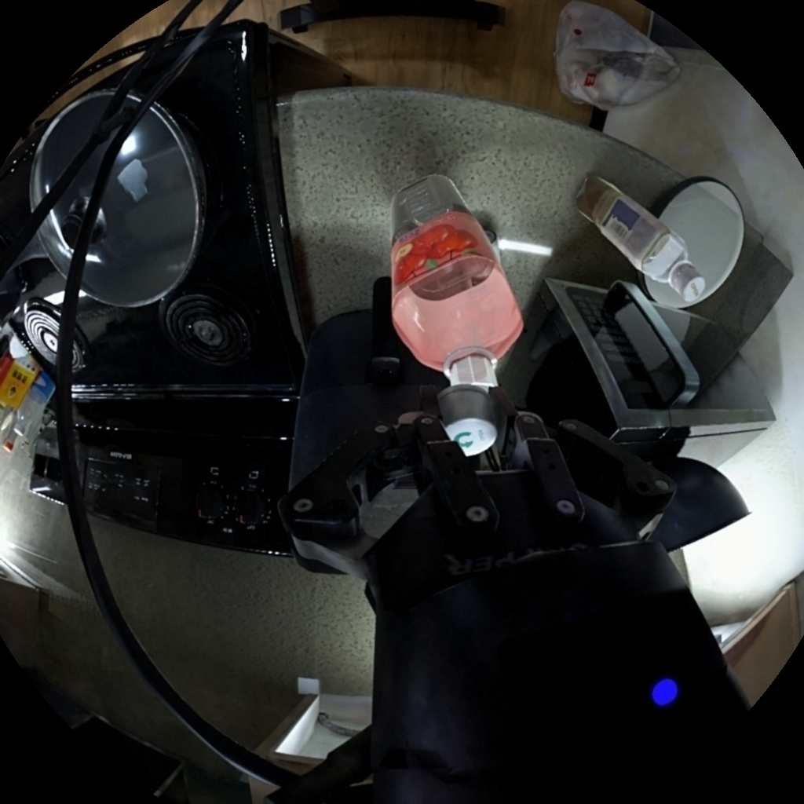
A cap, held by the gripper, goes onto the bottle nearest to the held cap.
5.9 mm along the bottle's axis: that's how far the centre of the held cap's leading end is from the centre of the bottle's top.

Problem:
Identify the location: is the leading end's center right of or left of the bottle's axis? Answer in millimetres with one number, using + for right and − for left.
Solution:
-8.6
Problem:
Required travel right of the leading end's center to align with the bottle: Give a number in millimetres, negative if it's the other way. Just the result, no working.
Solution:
8.6
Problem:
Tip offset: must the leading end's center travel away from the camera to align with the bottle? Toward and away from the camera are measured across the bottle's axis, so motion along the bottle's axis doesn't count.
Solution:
yes
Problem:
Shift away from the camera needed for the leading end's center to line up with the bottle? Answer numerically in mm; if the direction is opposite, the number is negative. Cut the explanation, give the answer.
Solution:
3.6
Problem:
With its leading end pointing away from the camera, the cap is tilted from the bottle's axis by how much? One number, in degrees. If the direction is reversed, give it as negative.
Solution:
9
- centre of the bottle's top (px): [476, 397]
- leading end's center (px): [461, 405]
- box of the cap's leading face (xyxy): [433, 383, 490, 424]
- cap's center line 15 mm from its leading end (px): [465, 426]
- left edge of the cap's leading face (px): [433, 410]
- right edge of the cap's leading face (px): [490, 399]
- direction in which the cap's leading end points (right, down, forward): [0.00, -0.71, 0.71]
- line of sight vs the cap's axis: 47°
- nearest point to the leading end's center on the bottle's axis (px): [478, 405]
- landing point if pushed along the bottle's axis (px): [460, 396]
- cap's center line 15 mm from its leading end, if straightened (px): [465, 429]
